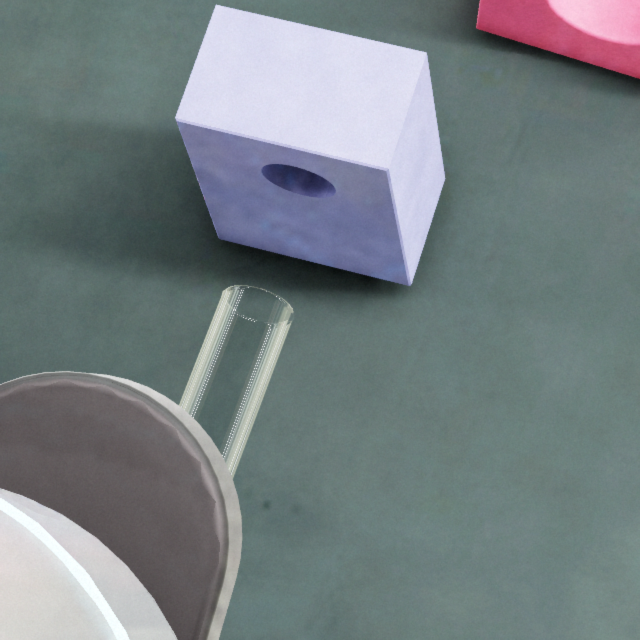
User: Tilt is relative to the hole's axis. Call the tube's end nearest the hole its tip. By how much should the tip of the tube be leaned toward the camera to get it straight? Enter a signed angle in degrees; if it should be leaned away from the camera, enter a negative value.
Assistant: 12.7°
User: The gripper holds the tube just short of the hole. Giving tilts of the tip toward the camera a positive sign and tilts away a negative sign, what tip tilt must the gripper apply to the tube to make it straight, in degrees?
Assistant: +12.7°
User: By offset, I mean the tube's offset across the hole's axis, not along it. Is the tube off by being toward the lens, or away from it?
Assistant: Away from the lens, 2.6 mm.
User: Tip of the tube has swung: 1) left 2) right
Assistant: 2
